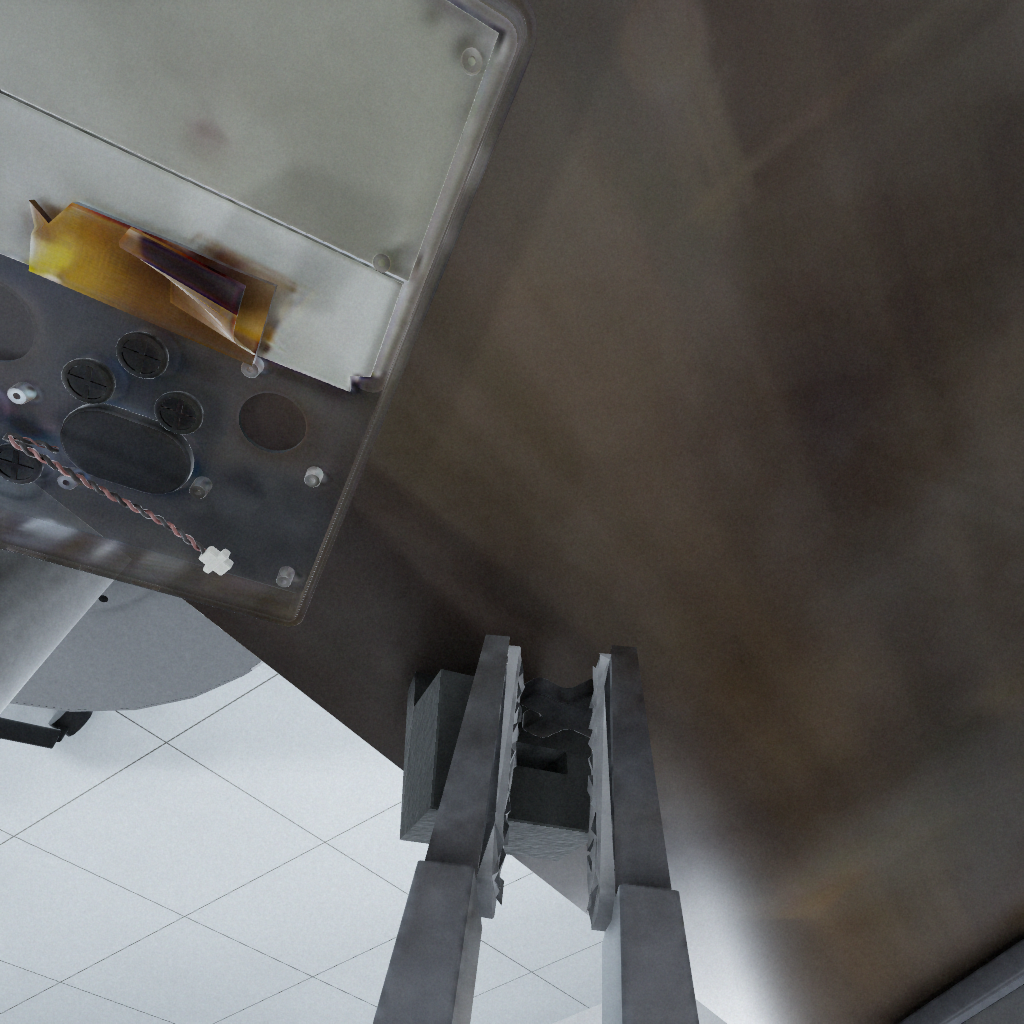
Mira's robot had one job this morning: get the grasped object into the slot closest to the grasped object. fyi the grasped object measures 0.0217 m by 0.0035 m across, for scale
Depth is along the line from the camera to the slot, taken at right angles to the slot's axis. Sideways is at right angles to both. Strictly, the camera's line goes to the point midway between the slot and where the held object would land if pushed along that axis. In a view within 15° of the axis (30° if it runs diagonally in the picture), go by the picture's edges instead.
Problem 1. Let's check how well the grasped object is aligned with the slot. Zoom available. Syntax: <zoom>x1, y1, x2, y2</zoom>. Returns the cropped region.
<zoom>430, 640, 650, 860</zoom>
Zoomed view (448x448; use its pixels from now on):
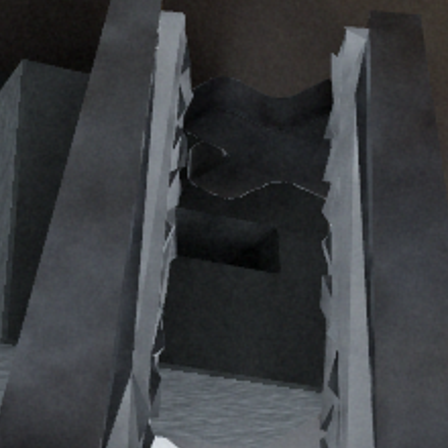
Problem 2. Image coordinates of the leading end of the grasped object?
(206, 175)
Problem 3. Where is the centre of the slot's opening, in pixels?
(183, 231)
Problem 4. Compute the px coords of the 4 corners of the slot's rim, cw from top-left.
(82, 188), (277, 227), (281, 274), (80, 237)
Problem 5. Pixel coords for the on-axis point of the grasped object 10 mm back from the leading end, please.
(274, 143)
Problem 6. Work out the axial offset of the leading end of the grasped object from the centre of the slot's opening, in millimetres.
9.3
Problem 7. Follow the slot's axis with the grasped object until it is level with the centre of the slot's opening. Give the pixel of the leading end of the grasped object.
(167, 213)
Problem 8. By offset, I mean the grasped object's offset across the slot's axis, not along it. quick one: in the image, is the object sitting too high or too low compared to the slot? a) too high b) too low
a
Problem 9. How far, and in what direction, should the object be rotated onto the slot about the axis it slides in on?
3 degrees counterclockwise
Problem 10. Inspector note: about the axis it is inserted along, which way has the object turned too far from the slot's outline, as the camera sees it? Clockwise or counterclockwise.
clockwise
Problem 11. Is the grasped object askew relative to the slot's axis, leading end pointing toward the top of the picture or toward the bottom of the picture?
up
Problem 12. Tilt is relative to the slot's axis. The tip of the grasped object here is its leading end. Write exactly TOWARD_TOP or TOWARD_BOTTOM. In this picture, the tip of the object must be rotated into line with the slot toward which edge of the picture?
TOWARD_BOTTOM
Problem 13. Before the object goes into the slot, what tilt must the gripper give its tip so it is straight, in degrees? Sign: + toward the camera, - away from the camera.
-9°
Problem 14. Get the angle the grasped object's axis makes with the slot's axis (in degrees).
16
